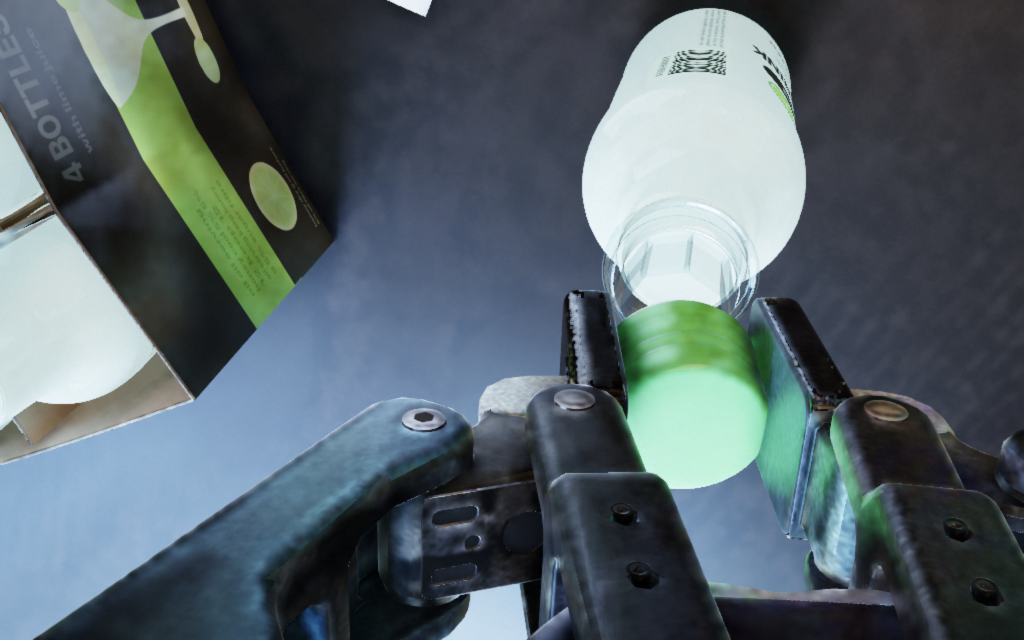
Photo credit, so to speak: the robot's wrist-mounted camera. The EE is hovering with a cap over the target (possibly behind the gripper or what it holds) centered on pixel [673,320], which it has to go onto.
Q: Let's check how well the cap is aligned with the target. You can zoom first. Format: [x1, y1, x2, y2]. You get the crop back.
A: [530, 200, 820, 490]
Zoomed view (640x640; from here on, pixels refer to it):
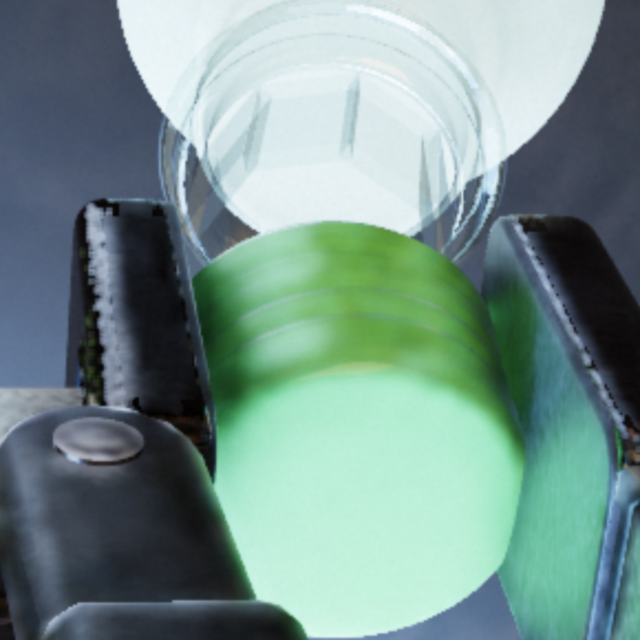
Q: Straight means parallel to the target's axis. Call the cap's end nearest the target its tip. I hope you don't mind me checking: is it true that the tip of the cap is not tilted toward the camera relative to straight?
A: No
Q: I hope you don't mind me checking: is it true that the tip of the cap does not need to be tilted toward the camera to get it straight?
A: Yes
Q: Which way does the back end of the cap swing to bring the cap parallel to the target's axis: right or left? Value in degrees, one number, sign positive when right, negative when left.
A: -10
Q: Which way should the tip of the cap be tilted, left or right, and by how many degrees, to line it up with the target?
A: Right, 10 degrees
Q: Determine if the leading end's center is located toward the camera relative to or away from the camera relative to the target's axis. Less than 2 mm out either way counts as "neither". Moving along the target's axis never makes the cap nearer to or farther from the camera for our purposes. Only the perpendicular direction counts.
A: away
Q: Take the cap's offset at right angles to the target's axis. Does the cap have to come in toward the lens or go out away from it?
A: in
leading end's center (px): (320, 358)
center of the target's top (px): (315, 265)
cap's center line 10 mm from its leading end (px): (335, 440)
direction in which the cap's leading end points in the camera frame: [0.02, -0.55, 0.83]
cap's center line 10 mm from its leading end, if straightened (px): (312, 424)
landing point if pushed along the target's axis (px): (323, 338)
